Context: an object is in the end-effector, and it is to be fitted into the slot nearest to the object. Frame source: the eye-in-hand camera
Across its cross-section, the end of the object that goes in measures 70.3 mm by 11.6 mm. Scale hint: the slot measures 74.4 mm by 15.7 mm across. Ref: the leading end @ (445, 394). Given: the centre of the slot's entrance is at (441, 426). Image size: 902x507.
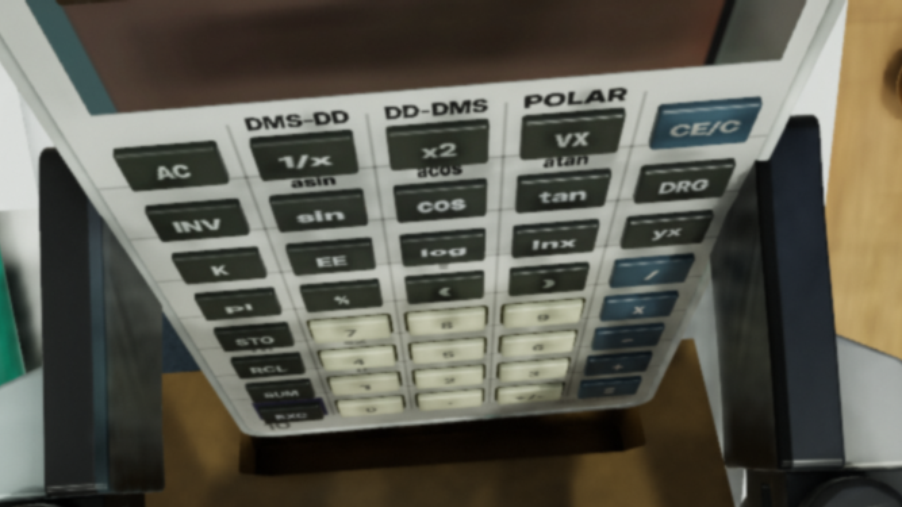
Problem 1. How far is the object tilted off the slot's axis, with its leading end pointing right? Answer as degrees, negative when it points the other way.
+1

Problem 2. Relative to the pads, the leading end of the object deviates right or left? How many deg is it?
0°

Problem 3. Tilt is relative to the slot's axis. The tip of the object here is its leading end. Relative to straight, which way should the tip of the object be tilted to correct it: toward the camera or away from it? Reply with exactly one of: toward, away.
toward

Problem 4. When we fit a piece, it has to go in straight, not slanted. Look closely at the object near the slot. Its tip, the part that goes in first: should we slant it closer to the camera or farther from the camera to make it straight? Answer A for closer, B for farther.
A

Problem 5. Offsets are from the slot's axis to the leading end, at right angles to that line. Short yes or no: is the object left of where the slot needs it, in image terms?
No

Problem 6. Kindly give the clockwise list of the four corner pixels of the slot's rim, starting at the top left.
(240, 403), (632, 377), (647, 449), (238, 478)

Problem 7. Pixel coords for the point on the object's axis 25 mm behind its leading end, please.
(441, 338)

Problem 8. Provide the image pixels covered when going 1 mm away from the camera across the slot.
4.7

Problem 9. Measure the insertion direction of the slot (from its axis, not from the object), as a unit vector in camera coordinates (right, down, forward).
[0.01, 0.52, 0.85]

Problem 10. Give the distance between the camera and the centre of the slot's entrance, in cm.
19.4 cm

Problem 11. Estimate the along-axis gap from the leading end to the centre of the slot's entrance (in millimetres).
12.1

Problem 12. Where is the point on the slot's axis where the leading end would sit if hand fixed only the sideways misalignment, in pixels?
(440, 392)

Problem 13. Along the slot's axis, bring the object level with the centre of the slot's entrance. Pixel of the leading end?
(445, 428)
